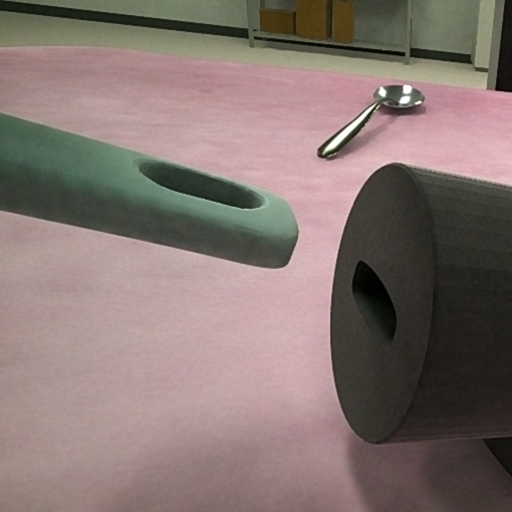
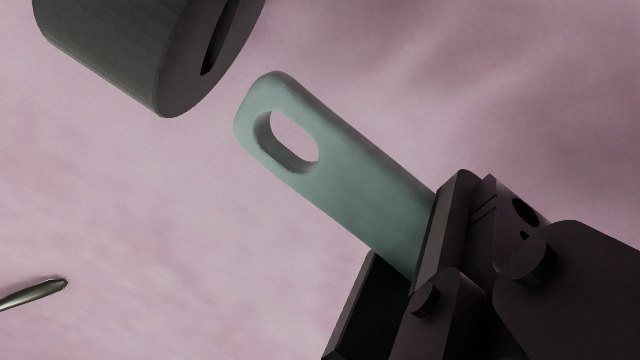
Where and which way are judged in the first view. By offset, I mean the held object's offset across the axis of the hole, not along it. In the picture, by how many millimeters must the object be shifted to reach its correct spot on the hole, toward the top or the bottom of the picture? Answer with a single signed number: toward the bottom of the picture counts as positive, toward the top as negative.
+10 mm
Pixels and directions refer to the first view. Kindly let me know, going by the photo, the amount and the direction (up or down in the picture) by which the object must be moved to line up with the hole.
Down, 10 mm
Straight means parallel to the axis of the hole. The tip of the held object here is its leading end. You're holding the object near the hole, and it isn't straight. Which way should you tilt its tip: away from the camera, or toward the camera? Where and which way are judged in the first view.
toward
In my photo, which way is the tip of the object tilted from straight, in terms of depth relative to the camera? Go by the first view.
Away from the camera
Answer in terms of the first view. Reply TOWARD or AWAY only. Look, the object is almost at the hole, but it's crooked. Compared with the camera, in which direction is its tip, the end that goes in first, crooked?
AWAY
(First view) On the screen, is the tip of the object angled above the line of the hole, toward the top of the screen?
No
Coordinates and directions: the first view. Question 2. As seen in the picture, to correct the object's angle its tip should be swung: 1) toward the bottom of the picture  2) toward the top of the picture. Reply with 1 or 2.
2
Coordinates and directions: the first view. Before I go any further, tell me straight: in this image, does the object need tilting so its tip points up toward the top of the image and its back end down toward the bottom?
Yes
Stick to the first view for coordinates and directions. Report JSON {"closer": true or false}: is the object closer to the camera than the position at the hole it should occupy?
{"closer": false}
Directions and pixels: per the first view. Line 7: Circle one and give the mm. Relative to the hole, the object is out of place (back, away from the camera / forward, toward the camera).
Back, away from the camera, 1 mm
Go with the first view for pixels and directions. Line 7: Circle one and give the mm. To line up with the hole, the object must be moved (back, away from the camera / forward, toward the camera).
Forward, toward the camera, 1 mm
